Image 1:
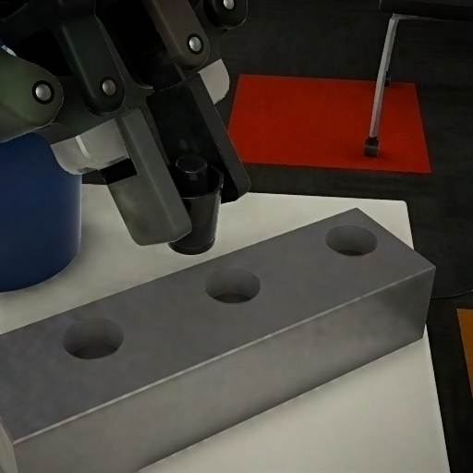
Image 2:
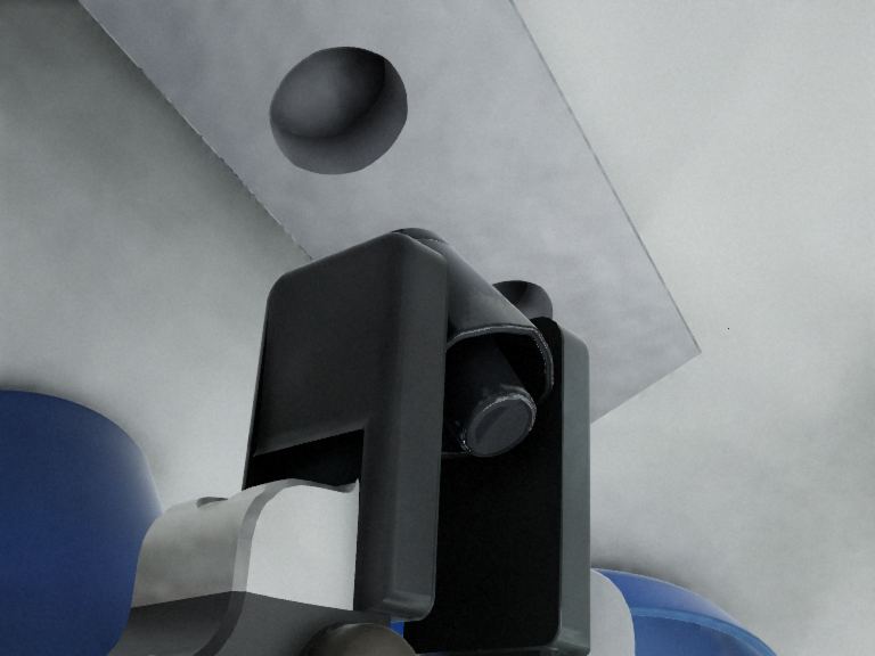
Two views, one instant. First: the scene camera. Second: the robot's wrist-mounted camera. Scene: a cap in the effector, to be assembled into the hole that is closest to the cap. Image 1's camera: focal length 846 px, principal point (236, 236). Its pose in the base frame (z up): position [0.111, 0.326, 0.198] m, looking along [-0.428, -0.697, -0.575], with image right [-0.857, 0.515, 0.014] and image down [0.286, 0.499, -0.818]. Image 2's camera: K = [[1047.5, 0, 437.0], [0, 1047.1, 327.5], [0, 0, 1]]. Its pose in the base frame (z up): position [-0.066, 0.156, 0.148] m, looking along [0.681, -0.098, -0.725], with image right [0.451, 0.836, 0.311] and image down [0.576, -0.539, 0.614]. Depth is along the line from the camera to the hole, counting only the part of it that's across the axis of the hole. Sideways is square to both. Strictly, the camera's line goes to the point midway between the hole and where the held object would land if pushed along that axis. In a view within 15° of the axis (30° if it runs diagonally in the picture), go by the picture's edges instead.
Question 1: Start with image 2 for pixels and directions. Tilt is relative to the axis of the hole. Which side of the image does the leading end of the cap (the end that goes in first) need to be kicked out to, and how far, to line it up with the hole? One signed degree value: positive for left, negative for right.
-5.2°
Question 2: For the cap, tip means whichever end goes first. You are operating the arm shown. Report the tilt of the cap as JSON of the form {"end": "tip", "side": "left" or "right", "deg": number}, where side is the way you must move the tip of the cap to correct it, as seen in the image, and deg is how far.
{"end": "tip", "side": "right", "deg": 5.2}
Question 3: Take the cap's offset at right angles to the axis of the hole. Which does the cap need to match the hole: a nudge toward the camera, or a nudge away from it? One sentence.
It needs a nudge toward the camera.
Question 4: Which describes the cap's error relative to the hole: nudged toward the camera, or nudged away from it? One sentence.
It's nudged away from the camera.
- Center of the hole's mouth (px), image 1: (232, 285)
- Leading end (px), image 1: (190, 239)
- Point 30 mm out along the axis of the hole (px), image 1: (233, 205)
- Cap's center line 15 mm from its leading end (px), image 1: (191, 199)
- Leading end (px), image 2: (398, 278)
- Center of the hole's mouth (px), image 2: (340, 113)
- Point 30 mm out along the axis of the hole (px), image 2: (409, 245)
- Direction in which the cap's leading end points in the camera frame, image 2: [-0.39, -0.58, 0.72]
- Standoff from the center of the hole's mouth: 19.2 mm
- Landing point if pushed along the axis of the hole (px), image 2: (358, 196)
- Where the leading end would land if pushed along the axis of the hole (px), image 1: (191, 289)
